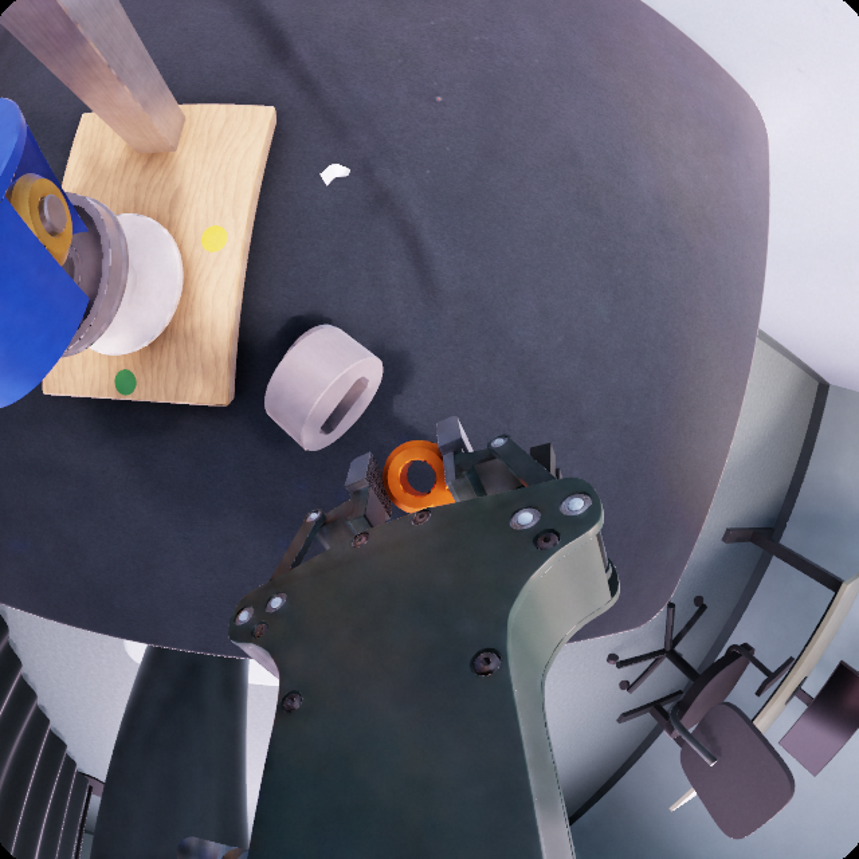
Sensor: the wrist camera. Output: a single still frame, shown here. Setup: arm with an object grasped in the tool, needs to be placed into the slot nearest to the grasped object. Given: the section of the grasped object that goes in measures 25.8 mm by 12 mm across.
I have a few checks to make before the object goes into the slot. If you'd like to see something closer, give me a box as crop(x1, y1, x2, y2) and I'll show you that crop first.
crop(280, 340, 500, 560)
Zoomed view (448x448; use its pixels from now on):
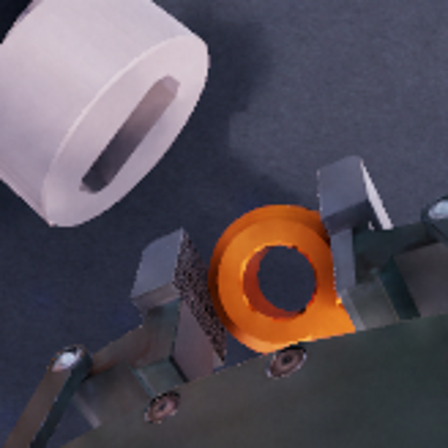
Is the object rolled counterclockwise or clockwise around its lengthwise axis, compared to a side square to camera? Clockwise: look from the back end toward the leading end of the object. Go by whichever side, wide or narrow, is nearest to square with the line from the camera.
Counterclockwise
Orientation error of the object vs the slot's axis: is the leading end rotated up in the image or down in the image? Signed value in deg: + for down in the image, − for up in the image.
1
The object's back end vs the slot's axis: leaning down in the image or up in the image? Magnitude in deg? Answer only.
Up, 1°
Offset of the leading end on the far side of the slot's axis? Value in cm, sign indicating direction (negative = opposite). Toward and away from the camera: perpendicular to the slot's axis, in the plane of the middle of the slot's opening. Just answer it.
-0.11
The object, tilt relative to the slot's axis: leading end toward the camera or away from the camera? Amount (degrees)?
Toward, 1°
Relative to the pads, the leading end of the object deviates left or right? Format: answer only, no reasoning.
Left
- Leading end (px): [228, 233]
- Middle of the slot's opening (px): [130, 135]
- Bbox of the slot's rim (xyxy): [79, 75, 180, 193]
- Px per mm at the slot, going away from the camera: 1.9
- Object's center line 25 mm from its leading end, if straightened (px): [337, 323]
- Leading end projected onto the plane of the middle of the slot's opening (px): [121, 143]
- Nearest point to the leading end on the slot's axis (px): [237, 224]
